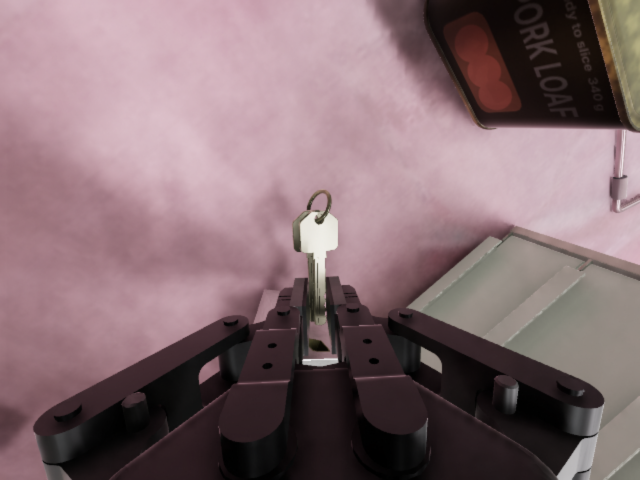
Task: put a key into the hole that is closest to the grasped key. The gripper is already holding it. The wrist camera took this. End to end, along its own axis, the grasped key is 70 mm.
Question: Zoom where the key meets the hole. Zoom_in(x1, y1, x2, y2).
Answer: zoom_in(270, 250, 380, 360)
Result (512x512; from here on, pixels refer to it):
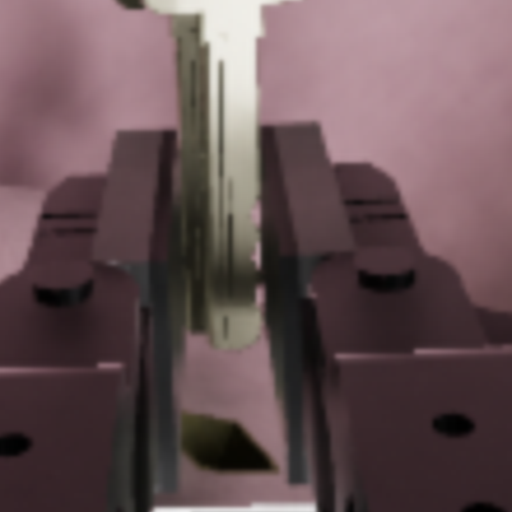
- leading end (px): [222, 341]
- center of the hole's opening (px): [214, 441]
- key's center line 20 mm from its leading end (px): [217, 176]
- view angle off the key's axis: 61.6°
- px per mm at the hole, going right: 9.5
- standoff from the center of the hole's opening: 4.3 mm
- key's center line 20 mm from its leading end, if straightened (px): [279, 185]
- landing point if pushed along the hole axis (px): [210, 373]

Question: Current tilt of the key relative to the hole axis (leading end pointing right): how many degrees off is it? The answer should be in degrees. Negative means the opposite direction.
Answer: 19.7

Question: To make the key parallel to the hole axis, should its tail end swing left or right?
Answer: right

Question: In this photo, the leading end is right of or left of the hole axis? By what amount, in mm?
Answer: 3.0 mm left

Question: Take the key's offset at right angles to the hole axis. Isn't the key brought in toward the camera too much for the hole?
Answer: No

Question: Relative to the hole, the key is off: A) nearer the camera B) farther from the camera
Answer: B
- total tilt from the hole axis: 20.0°
